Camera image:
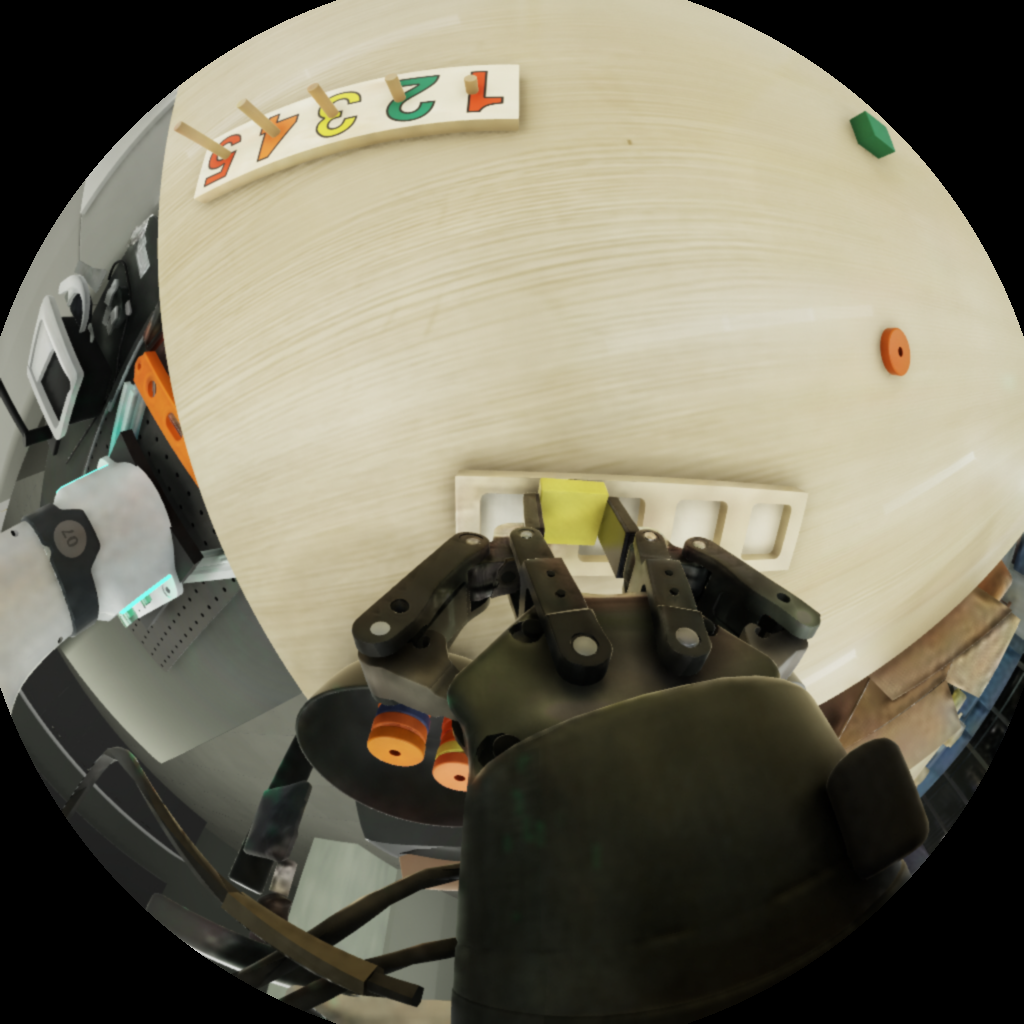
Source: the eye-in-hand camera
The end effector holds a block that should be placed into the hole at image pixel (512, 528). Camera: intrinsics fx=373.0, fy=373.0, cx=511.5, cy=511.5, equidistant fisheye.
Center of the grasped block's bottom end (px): (567, 506)
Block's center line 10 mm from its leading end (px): (570, 519)
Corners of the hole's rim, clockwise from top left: (479, 492), (548, 495), (543, 561), (479, 559)
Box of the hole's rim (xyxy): [479, 492, 548, 561]
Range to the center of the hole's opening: 18.9 cm
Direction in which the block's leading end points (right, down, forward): [-0.01, -0.61, 0.79]
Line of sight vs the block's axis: 38°
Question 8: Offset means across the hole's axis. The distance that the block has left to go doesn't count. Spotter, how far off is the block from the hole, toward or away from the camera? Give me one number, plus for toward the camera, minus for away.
+8 mm
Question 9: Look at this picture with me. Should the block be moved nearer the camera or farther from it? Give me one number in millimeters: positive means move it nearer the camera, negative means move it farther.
-8 mm
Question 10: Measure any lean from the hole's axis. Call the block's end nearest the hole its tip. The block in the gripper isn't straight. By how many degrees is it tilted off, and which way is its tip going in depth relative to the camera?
19°, tip toward the camera
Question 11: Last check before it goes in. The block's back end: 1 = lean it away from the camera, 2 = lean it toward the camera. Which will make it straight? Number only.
2
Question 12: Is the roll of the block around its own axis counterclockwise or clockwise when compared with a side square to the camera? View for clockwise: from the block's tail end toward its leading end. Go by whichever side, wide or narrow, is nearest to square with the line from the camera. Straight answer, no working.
Clockwise
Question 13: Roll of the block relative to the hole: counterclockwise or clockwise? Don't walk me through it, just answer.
Clockwise
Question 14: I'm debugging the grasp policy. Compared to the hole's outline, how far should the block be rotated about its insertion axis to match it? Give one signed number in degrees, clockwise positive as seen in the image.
-2°
